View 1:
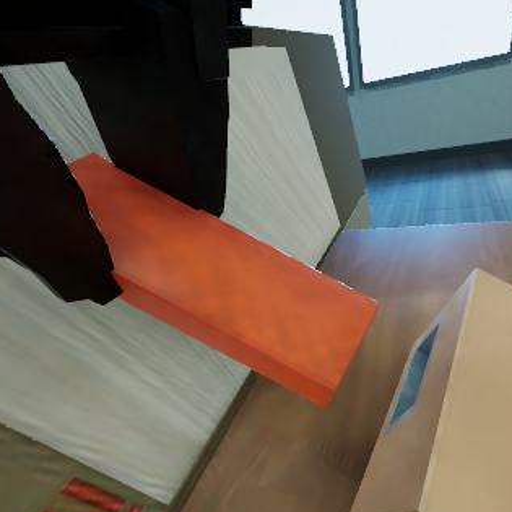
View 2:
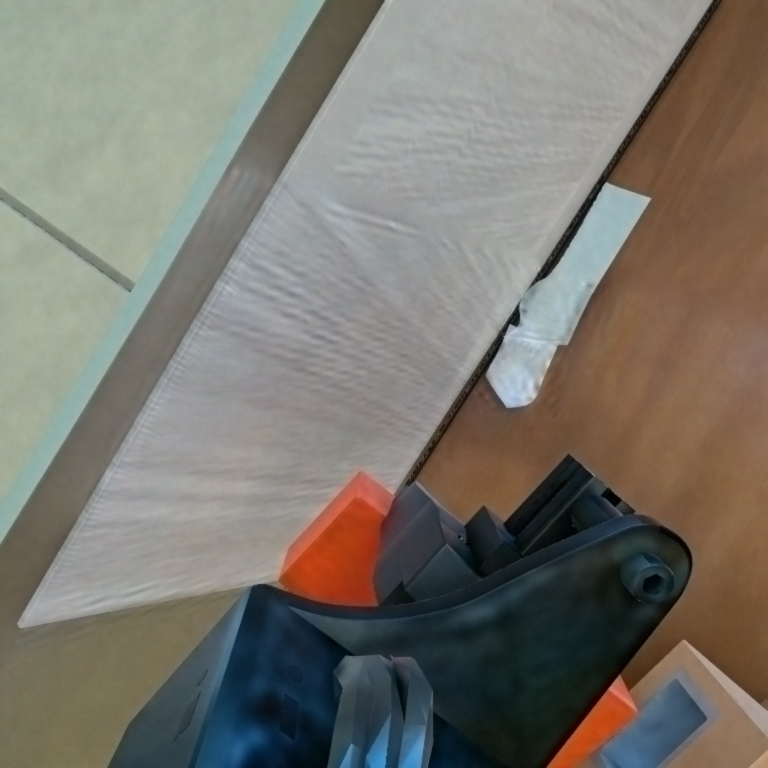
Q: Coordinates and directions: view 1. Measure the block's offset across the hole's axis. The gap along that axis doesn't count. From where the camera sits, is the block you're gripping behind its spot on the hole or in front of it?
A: In front
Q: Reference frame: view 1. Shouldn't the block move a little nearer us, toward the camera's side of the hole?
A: No
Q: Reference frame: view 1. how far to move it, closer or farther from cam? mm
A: farther, 7 mm
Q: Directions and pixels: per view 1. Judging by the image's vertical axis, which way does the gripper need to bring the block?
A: Up
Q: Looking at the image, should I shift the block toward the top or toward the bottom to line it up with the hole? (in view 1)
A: Shift it toward the top of the image.
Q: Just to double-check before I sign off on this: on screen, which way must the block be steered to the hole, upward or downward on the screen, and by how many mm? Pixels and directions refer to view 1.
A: Upward, 4 mm
